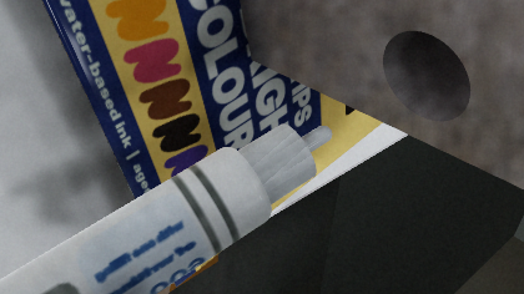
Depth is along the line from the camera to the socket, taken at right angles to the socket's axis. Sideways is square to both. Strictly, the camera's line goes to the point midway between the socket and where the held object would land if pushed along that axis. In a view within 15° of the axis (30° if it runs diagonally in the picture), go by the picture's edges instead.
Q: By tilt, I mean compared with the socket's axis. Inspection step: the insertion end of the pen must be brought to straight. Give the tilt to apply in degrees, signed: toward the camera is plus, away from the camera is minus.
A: -9°
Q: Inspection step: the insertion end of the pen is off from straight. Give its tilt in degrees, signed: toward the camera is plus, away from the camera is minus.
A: 9°
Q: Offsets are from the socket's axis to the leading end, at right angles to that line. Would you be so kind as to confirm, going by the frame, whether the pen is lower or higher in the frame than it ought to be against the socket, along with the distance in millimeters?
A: Higher, 2 mm
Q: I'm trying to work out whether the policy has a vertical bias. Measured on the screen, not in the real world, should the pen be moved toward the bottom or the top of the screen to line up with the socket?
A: Bottom
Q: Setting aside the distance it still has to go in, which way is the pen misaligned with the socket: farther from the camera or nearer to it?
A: Farther
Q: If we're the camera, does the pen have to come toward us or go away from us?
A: toward us
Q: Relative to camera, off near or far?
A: Far
